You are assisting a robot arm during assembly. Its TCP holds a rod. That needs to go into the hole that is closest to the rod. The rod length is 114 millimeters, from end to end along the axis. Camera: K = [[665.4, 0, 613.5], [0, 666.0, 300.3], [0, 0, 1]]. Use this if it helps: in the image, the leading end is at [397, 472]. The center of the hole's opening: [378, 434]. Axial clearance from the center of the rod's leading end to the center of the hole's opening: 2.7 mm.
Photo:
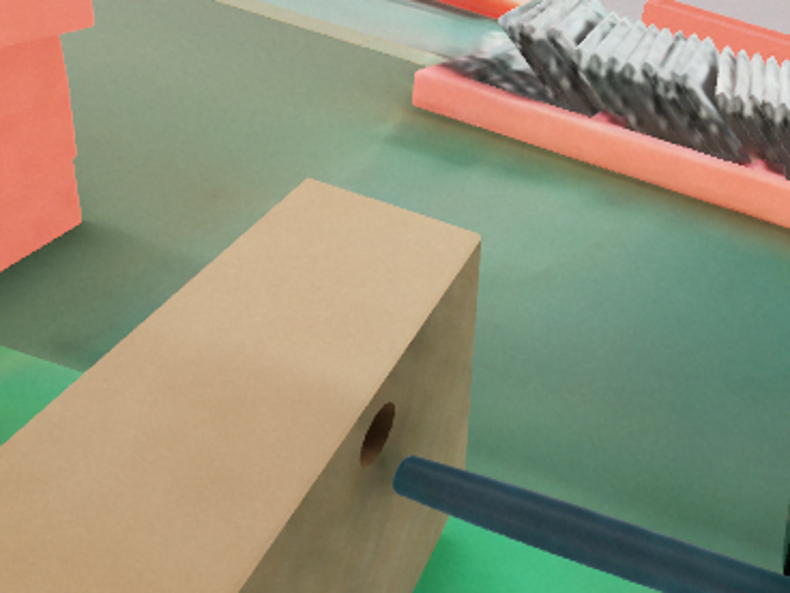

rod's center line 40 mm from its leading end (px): [692, 572]
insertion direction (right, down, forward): [-0.95, -0.31, 0.05]
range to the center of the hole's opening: 8.9 cm
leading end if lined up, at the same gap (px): [398, 441]
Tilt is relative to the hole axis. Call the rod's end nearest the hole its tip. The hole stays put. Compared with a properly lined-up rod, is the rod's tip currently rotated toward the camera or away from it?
The tip is rotated 2° toward the camera.
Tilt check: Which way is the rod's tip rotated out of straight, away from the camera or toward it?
The tip is rotated 2° toward the camera.
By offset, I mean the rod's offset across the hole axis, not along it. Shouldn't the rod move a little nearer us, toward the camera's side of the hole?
Yes
